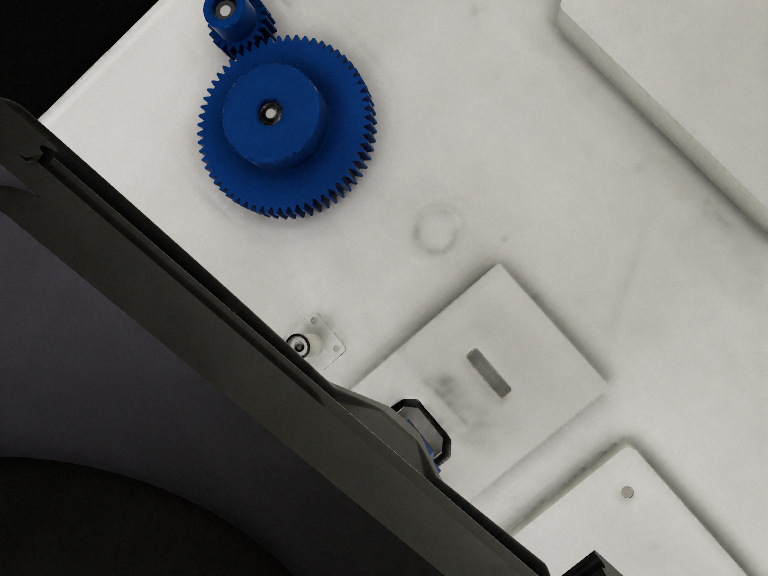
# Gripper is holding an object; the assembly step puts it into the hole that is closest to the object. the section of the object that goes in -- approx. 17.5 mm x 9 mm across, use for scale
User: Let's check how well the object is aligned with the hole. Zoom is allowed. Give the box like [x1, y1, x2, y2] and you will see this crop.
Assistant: [340, 390, 480, 530]
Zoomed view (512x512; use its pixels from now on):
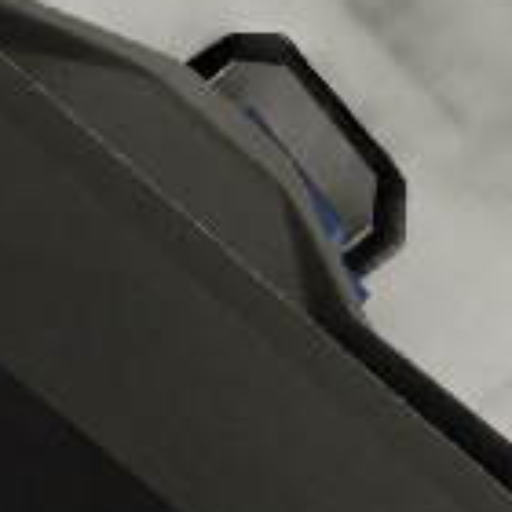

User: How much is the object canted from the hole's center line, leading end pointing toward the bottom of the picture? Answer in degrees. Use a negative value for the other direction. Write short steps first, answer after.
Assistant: Leading end at (254, 198)
10 mm back along its center line: (220, 228)
If it were straight, that would be at (231, 220)
The difference has a component of 8.7 px toward the bottom of the picture
At about 14.0 px/mm, that's 8.7 / 14.0 = 0.6 mm
Its tail end leans asin(0.6 / 10) = 3° that way, so its leading end points toward the top of the picture
Final answer: -3

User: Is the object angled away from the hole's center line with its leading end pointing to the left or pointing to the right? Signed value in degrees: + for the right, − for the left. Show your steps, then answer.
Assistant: Leading end at (254, 198)
10 mm back along its center line: (220, 228)
If it were straight, that would be at (231, 220)
The difference has a component of 11.8 px to the left
At about 13.55 px/mm, that's 11.8 / 13.55 = 0.9 mm
Its tail end leans asin(0.9 / 10) = 5° that way, so its leading end points to the right
Final answer: 5

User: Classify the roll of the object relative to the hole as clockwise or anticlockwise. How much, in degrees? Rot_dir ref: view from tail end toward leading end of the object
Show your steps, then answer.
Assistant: Across its leading end, its midline runs from (182, 108) to (327, 290)
Matched to the hole, that would run from (182, 108) to (327, 290)
So it's rolled about 0°
Final answer: 0°

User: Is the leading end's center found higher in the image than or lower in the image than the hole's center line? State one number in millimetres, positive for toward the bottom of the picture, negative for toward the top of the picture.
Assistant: 0.1
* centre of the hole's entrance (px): (287, 157)
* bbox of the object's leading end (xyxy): [141, 97, 344, 317]
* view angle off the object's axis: 19°
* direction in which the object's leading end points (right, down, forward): [0.29, 0.02, 0.96]

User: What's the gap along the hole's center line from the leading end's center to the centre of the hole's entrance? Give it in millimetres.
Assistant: Can't tell exactly when looking along the axis: about 6 to 28 mm. A side view would settle it.
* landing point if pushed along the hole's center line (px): (293, 159)
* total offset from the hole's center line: 0.6 mm
